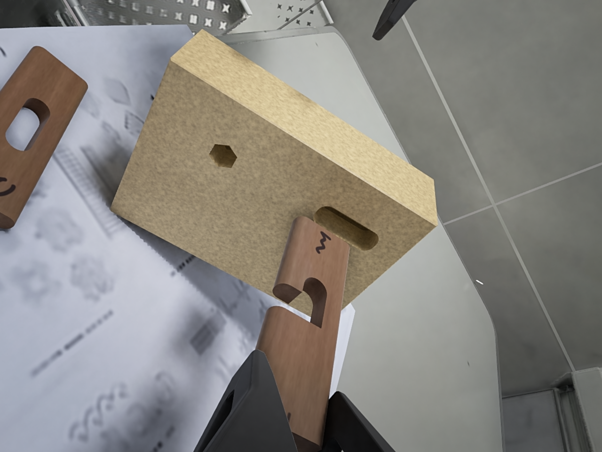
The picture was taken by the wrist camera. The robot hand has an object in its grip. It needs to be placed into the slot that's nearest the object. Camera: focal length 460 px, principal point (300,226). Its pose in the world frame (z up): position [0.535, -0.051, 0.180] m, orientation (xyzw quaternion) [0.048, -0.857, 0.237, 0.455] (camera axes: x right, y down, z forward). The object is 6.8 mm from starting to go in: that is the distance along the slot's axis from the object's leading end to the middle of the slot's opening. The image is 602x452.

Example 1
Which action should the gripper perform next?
Twist the object 3° anticlockwise, as seen from its rear end. Move the object 10.3 mm to the right and 1.1 mm toward the viewer. Then guide it straight in.
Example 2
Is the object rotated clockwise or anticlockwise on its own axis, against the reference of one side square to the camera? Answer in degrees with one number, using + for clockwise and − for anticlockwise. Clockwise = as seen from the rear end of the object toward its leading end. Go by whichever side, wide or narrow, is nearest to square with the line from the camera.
27
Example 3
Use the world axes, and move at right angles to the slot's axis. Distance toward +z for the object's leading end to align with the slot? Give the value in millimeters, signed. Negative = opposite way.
8.6
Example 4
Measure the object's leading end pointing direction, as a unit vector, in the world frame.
[-0.48, -0.88, 0.02]
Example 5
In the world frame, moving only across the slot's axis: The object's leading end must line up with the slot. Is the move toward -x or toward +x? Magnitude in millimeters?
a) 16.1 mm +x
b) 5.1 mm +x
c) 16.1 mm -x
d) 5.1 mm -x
d
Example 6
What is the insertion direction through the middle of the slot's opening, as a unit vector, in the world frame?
[-0.49, -0.87, 0.00]
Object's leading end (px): (321,236)
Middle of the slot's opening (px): (346,229)
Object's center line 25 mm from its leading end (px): (312,277)
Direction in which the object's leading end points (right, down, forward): [0.17, -0.64, 0.75]
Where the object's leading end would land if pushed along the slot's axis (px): (323,226)
